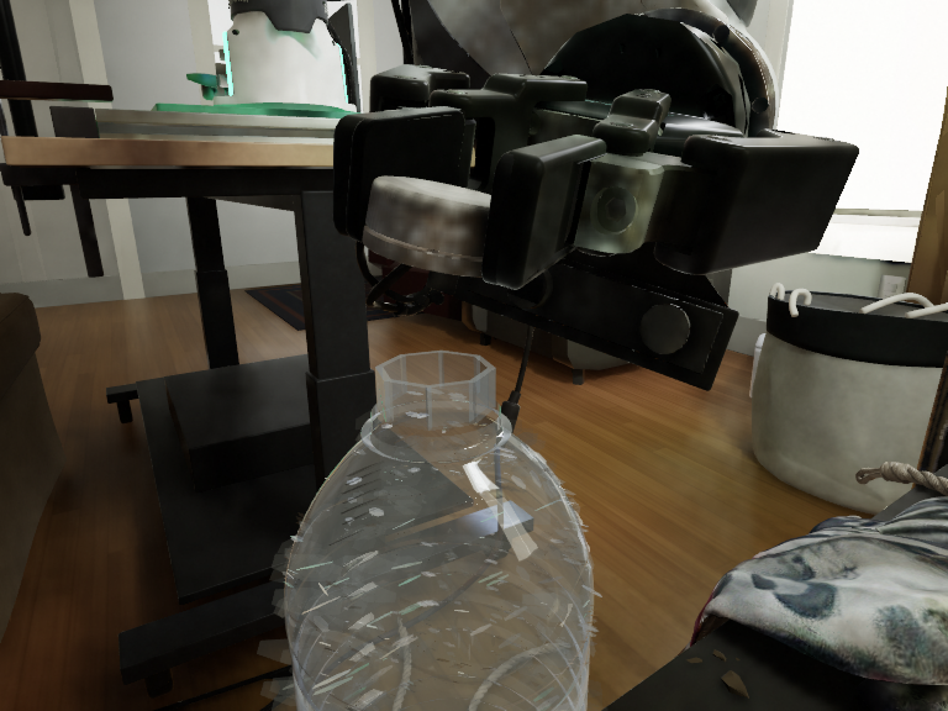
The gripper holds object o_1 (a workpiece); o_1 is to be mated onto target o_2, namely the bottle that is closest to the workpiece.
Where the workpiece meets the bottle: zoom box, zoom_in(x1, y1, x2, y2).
zoom_in(280, 120, 630, 470)
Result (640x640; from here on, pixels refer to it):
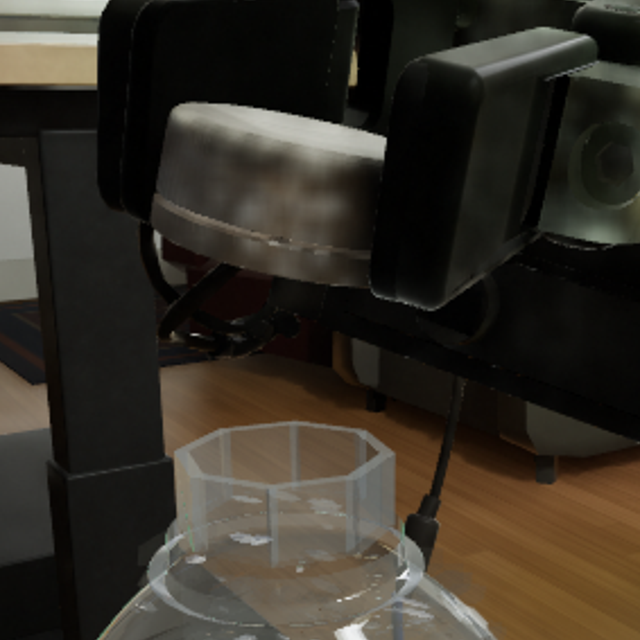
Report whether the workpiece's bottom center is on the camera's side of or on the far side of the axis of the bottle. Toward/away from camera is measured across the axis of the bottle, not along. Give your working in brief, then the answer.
Bottom at [288, 246], bottle at [283, 452]
Gap along the axis ≈ 20.8 mm
Pushed straight on, it lands at [293, 437]
Its miss has a component of 14.1 px away from the camera
Scale that way ≈ 2.82 px/mm
Offset = 14.1 / 2.82 = 5.0 mm
Final answer: Far side
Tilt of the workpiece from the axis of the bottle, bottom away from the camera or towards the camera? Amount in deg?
Away, 5°
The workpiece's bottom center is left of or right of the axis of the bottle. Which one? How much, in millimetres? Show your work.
Bottom at [288, 246], bottle at [283, 452]
Gap along the axis ≈ 20.8 mm
Pushed straight on, it lands at [293, 437]
Its miss has a component of 9.7 px right
Scale that way ≈ 9.36 px/mm
Offset = 9.7 / 9.36 = 1.0 mm
Final answer: Right, 1.0 mm
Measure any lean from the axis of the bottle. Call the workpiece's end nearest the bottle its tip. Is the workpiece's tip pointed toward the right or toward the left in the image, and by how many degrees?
Toward the left, 12°
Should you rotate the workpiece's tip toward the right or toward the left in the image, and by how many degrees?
Toward the right, 12°
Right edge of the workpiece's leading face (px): [420, 272]
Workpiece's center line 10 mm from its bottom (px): [306, 149]
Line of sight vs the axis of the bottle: 72°
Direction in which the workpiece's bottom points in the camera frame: [-0.21, 0.91, 0.35]
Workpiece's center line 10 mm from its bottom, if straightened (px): [285, 147]
